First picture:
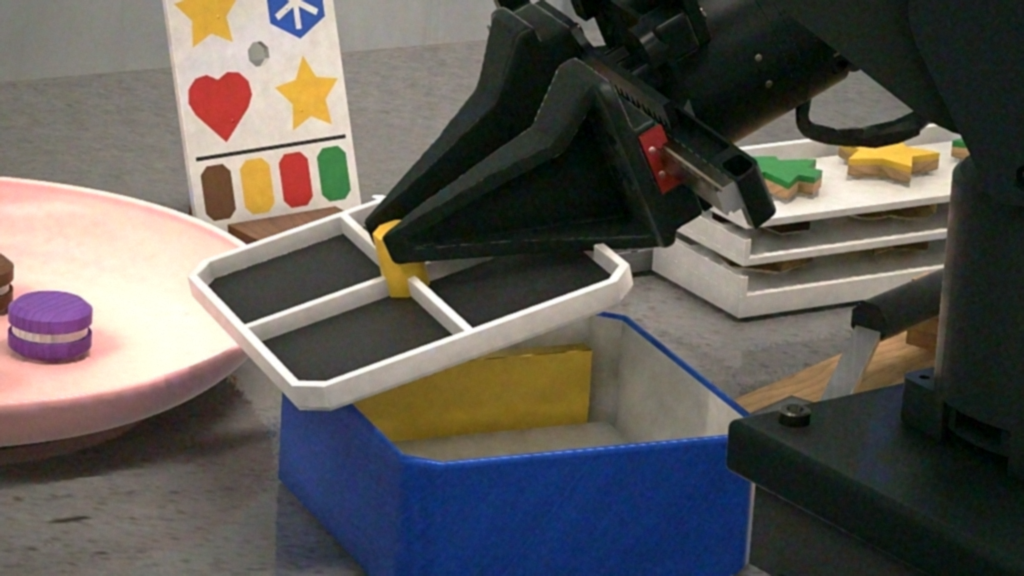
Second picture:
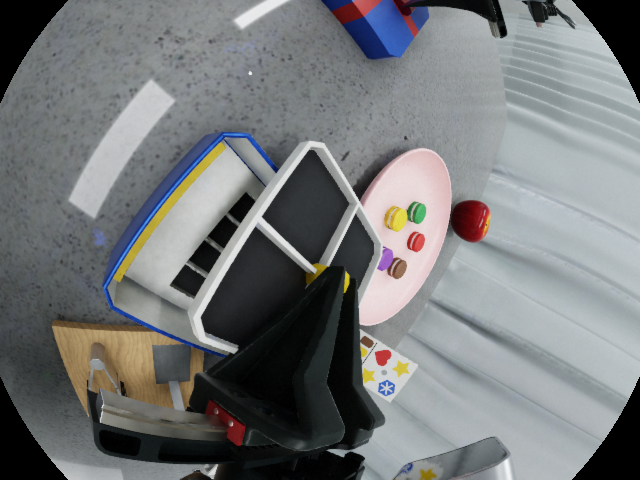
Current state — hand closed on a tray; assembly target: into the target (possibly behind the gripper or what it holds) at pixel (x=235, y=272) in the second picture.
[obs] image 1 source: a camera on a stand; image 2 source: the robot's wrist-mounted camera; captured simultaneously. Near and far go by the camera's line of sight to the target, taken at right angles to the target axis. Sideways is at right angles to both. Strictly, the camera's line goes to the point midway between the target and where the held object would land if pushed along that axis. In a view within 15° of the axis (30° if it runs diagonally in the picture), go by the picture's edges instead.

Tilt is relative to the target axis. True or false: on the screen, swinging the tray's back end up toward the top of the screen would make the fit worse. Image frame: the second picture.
True
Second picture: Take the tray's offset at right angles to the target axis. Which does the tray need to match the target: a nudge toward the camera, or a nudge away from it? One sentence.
It needs a nudge toward the camera.
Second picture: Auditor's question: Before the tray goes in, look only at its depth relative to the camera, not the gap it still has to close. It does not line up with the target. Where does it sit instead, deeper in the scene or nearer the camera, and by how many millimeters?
Deeper in the scene, 22.7 mm
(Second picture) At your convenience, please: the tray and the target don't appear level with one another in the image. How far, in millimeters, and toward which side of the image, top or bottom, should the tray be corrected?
Toward the bottom, 29.9 mm
